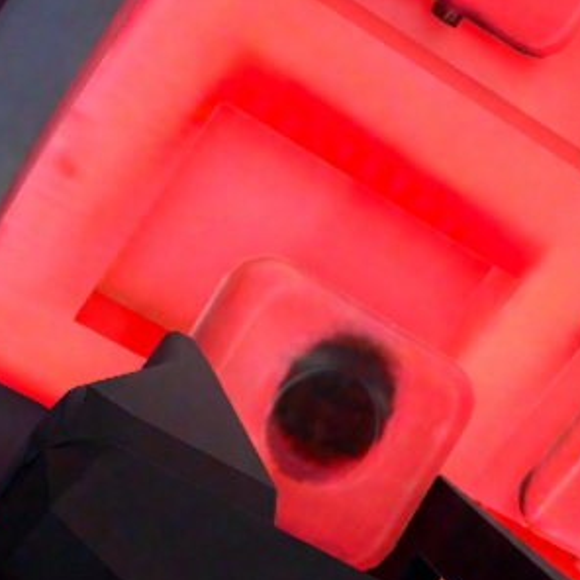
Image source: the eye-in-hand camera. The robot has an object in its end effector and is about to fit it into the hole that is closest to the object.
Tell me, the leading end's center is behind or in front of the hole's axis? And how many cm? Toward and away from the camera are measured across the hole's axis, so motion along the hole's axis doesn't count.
0.31 cm in front

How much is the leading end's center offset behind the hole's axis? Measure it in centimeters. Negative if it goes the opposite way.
-0.31

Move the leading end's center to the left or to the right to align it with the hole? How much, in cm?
0.04 cm right

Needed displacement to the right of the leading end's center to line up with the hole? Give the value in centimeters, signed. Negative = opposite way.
+0.04

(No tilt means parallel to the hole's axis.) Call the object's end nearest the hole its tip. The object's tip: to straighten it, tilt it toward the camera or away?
Toward, by 16°.

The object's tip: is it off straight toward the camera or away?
Away, by 16°.

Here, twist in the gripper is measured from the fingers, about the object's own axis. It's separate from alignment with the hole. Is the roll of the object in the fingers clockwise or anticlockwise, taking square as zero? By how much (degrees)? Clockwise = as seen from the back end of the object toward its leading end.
1° clockwise

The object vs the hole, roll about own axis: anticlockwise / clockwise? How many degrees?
1° clockwise
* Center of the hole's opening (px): [299, 301]
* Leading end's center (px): [304, 408]
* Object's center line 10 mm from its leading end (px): [320, 427]
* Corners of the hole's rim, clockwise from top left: [221, 96], [524, 282], [366, 478], [71, 319]
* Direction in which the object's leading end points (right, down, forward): [-0.25, -0.13, 0.96]
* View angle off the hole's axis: 28°
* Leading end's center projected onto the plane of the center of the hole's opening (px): [295, 285]
